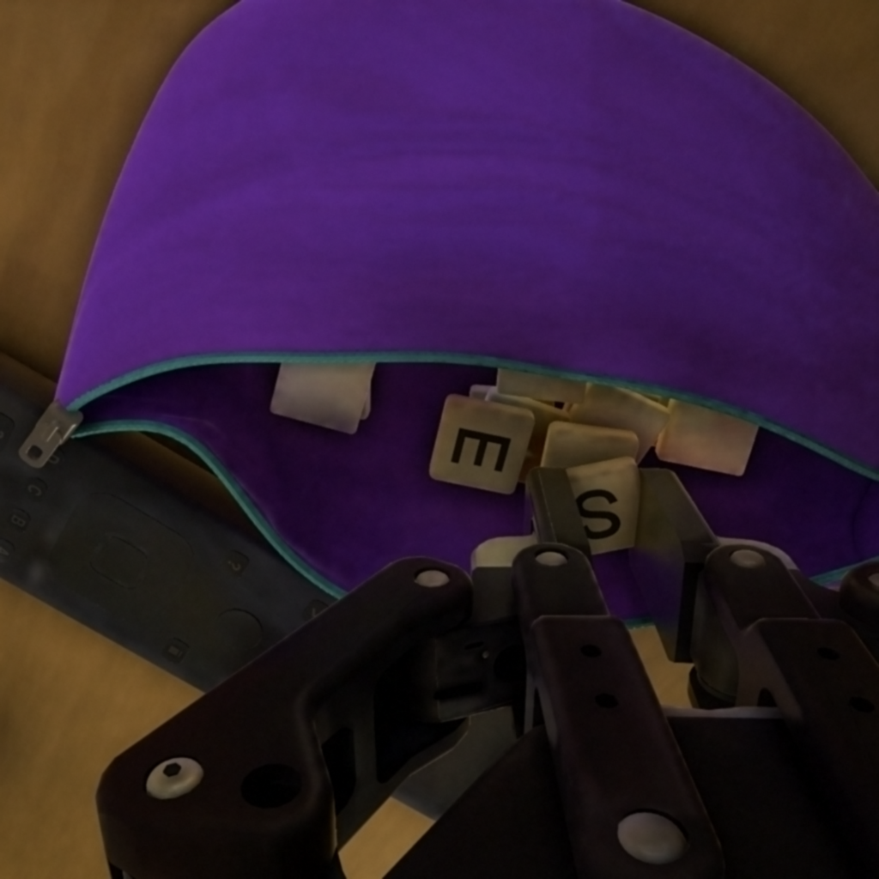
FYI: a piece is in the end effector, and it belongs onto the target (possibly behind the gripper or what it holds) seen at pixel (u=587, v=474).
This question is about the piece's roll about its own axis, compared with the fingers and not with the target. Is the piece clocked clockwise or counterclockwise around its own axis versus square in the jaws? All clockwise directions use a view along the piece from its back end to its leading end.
counterclockwise
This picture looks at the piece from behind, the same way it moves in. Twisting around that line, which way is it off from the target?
Counterclockwise.
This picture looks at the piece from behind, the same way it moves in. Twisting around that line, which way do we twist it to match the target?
Clockwise.
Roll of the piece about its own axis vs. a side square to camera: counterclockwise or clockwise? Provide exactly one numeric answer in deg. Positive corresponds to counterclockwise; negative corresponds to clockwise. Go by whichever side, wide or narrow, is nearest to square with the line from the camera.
-7
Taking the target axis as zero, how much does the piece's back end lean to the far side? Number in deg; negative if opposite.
-1
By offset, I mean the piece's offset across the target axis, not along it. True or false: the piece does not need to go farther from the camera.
True
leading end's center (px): (594, 503)
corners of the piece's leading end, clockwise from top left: (540, 472), (633, 453), (646, 533), (557, 550)
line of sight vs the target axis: 29°
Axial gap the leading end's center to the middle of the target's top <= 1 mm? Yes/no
no
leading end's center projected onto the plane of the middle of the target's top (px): (589, 487)
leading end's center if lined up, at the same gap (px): (591, 490)
